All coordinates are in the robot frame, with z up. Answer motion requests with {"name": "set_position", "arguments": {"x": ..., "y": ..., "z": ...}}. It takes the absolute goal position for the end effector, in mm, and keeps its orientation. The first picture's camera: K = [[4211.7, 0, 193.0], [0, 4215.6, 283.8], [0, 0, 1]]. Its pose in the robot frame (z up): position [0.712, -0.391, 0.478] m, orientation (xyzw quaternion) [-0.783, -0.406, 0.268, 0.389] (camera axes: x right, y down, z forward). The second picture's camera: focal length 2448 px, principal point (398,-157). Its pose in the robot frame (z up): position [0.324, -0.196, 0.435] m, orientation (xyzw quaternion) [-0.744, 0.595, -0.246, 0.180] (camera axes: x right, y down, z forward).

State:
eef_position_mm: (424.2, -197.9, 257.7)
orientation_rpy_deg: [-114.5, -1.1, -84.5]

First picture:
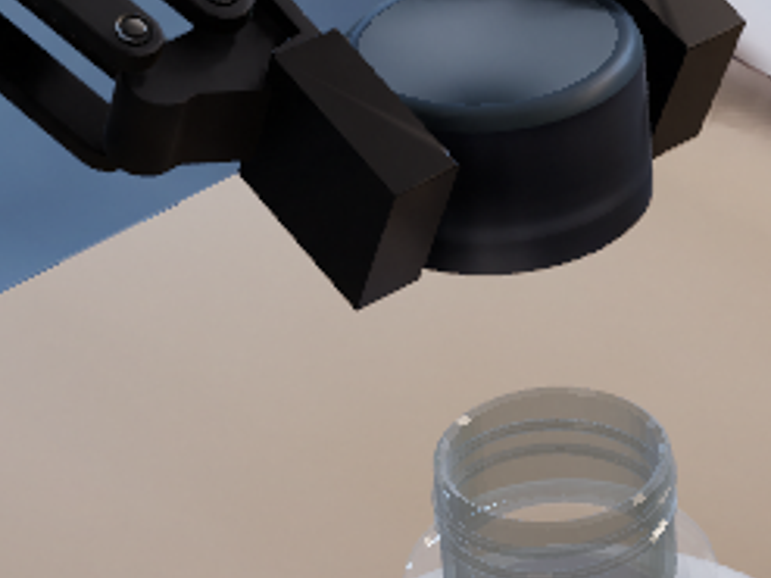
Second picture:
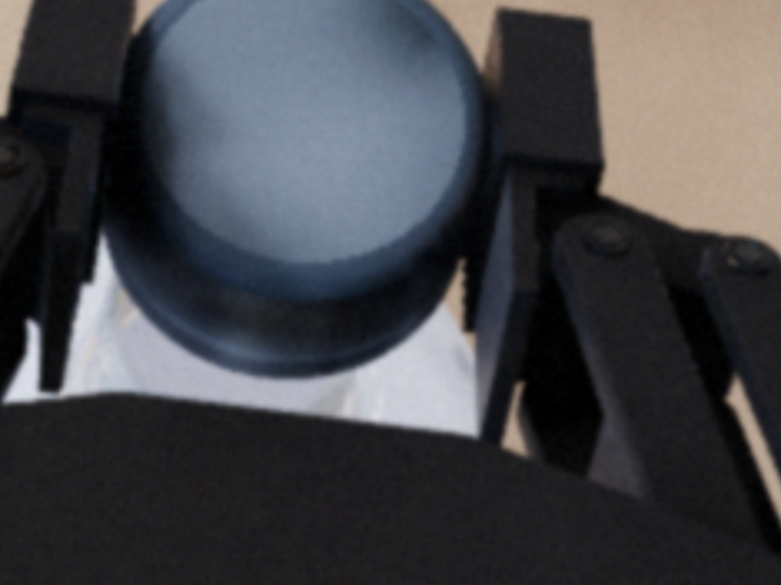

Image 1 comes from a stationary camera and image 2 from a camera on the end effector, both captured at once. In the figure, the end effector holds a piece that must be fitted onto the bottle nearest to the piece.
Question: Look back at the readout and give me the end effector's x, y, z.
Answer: (424.2, -197.9, 257.7)

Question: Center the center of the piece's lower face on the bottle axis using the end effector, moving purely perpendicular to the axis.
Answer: {"name": "set_position", "arguments": {"x": 427.5, "y": -195.9, "z": 257.7}}

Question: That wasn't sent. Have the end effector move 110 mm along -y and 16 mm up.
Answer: {"name": "set_position", "arguments": {"x": 424.2, "y": -307.9, "z": 273.7}}
